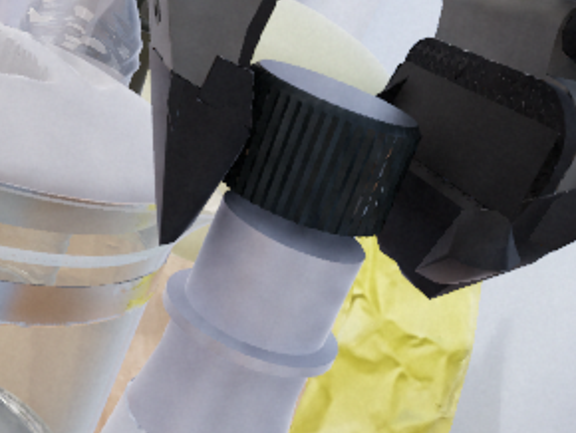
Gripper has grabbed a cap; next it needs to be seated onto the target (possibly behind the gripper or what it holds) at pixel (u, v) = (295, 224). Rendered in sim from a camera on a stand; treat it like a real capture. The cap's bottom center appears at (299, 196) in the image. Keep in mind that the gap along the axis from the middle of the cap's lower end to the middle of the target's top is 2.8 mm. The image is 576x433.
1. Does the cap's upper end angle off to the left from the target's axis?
Yes

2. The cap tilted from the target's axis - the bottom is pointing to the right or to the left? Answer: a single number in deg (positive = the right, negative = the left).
+3

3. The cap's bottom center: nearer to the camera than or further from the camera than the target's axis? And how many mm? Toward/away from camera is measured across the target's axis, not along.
7 mm further

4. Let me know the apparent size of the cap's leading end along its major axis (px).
180

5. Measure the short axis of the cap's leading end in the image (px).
48

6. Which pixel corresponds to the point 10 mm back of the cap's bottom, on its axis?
(319, 144)

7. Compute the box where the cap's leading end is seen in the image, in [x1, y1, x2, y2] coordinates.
[213, 158, 381, 237]

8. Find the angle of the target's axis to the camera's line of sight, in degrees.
74

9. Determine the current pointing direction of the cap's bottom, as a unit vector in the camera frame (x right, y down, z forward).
[-0.37, 0.88, 0.30]

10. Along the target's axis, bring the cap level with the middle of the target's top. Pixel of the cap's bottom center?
(292, 210)
